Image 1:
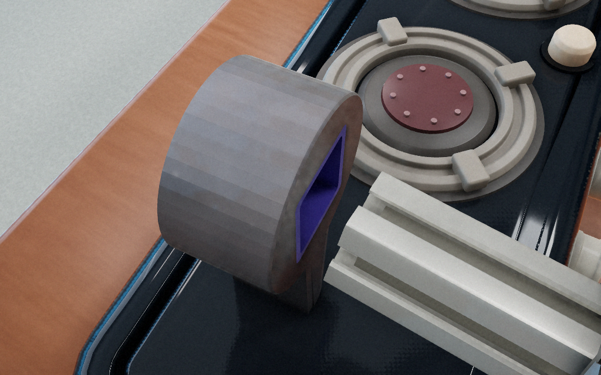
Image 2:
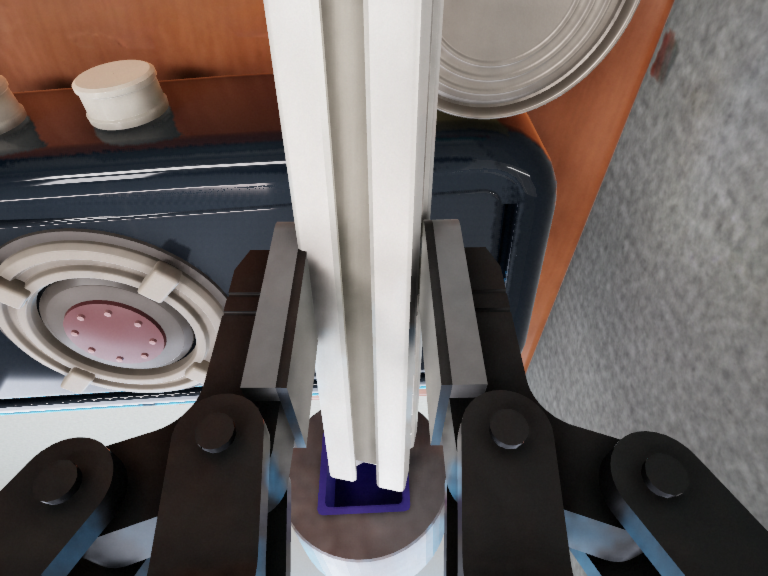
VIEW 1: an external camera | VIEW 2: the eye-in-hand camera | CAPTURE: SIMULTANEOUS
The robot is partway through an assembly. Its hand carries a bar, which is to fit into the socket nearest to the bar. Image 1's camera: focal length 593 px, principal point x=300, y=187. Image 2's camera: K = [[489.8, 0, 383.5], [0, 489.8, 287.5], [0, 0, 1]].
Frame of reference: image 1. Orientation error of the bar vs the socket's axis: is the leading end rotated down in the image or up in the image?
up

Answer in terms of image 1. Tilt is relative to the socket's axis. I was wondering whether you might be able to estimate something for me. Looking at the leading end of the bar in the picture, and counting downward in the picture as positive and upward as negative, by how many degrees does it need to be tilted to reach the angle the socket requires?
+6°

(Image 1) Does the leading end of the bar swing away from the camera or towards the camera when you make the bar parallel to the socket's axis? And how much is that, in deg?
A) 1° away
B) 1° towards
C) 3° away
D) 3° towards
C

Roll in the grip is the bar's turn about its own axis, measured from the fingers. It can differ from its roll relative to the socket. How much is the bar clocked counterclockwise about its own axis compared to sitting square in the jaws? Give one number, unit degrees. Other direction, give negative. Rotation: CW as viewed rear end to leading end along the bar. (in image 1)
-13

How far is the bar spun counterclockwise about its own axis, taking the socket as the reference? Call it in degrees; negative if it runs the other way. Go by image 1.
-14

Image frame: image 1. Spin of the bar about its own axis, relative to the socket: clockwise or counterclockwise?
clockwise

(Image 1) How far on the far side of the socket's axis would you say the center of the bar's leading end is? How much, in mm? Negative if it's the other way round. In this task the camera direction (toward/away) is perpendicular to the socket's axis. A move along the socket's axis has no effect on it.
-1.9
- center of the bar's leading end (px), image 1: x=352, y=225
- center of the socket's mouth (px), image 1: x=320, y=195
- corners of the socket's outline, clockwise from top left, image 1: x=342, y=133, x=338, y=187, x=300, y=254, x=299, y=206
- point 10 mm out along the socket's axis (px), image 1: x=359, y=211
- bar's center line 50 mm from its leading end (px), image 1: x=556, y=336
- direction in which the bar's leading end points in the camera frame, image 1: [-0.86, -0.47, 0.20]
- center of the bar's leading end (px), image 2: x=374, y=450
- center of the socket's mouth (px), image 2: x=363, y=467
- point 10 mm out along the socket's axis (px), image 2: x=360, y=452
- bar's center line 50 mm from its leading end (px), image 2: x=371, y=324
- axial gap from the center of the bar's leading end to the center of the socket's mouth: 10.2 mm
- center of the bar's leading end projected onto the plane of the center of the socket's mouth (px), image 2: x=377, y=466
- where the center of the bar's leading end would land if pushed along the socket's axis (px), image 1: x=313, y=209
